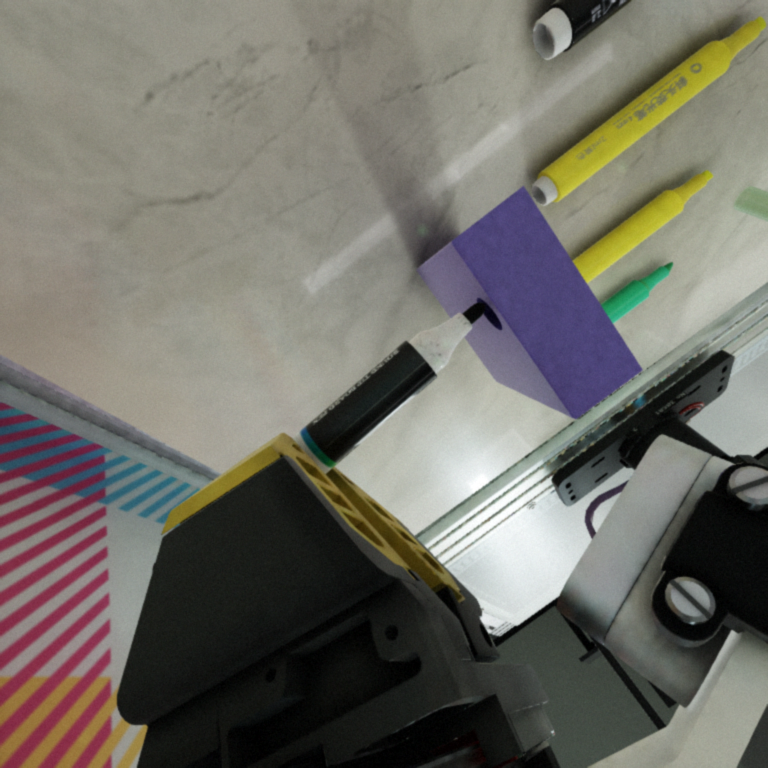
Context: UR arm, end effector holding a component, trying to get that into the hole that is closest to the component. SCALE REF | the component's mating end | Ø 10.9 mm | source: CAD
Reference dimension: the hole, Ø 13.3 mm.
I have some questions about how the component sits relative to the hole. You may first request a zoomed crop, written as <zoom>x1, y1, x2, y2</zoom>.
<zoom>380, 250, 520, 390</zoom>
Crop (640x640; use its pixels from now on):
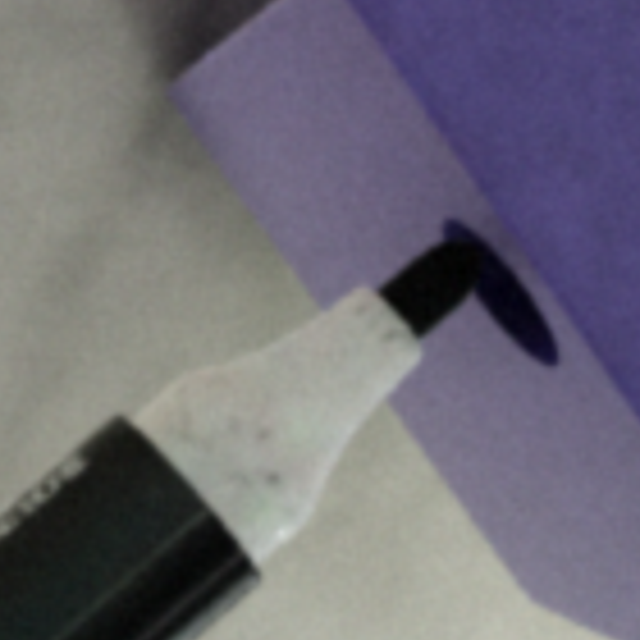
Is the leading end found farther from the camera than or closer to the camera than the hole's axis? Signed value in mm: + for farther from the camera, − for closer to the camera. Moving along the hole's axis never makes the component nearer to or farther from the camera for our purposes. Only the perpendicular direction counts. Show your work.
Leading end at (477, 247), hole at (500, 293)
Gap along the axis ≈ 1.0 mm
Pushed straight in, it lands at (488, 239)
Its miss has a component of 23.8 px closer to the camera
Scale that way ≈ 3.49 px/mm
Offset = 23.8 / 3.49 = 6.8 mm
Answer: -6.8
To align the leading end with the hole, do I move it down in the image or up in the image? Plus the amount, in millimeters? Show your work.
Leading end at (477, 247), hole at (500, 293)
Gap along the axis ≈ 1.0 mm
Pushed straight in, it lands at (488, 239)
Its miss has a component of 49.9 px up in the image
Scale that way ≈ 14.25 px/mm
Offset = 49.9 / 14.25 = 3.5 mm
Answer: Down, 3.5 mm
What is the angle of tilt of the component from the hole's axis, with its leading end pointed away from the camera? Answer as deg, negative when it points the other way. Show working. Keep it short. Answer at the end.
If it were straight, the component would be seen about 76° from end-on
It's seen about 75° from end-on
Its back end leans 76 - 75 = 1° closer to the camera, so its leading end points farther from the camera
Answer: +1
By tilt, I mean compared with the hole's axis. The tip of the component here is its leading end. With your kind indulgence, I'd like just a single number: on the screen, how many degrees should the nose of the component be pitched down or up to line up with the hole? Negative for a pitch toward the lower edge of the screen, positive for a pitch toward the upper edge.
-4°
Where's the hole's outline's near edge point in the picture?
(519, 280)
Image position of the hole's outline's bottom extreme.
(555, 366)
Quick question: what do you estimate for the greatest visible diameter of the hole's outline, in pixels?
184 px
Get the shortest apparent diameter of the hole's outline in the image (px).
44 px
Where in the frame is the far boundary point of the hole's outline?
(482, 305)
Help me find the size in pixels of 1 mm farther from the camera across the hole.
3.3
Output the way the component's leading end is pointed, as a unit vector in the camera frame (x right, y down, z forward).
[0.76, -0.65, -0.03]
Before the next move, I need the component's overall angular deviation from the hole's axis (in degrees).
4 degrees
